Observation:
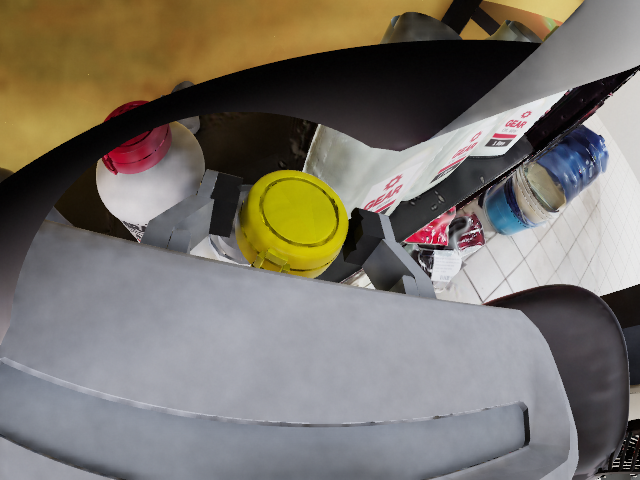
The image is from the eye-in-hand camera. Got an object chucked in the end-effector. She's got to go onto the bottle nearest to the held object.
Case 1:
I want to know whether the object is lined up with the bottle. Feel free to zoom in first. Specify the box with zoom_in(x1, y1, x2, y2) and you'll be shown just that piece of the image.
zoom_in(150, 130, 390, 370)
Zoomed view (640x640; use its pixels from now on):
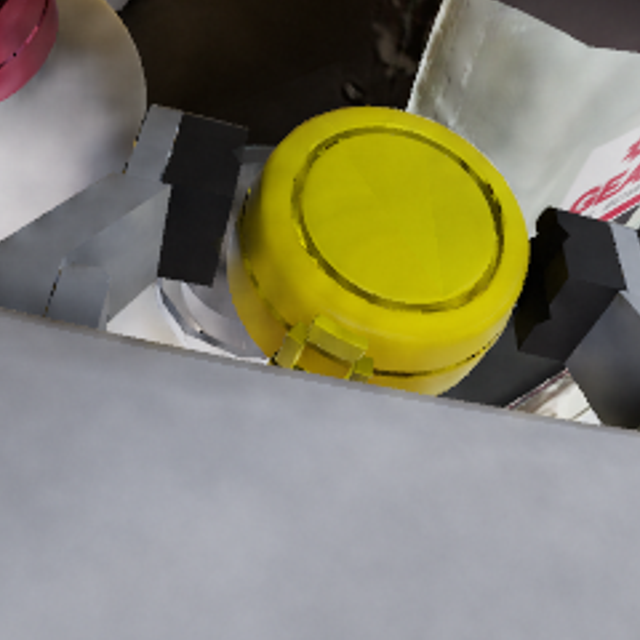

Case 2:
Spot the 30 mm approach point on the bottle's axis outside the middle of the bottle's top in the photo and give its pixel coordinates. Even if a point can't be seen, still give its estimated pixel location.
[264, 157]

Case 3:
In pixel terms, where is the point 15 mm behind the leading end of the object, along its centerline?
[392, 230]

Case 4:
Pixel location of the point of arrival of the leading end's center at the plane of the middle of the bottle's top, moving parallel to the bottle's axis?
[353, 310]

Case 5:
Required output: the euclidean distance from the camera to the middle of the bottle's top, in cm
14.7 cm

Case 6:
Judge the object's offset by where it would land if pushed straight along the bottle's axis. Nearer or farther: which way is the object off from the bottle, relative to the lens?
Nearer

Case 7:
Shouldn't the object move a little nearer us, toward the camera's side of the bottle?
No

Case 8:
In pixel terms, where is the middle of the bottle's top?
[262, 240]

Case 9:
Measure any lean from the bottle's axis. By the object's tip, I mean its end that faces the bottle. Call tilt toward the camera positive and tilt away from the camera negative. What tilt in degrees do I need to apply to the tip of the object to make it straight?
-10.6°

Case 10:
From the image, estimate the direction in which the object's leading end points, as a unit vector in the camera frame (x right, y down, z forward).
[-0.36, 0.48, 0.80]

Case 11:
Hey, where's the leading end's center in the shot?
[363, 281]

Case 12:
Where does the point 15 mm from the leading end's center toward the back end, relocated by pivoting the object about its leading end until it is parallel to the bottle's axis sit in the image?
[375, 244]

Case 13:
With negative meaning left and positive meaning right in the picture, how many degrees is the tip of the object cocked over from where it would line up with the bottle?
-8.1°

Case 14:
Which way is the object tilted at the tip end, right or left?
Left

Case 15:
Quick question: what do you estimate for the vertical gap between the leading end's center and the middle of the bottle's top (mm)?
14.3 mm
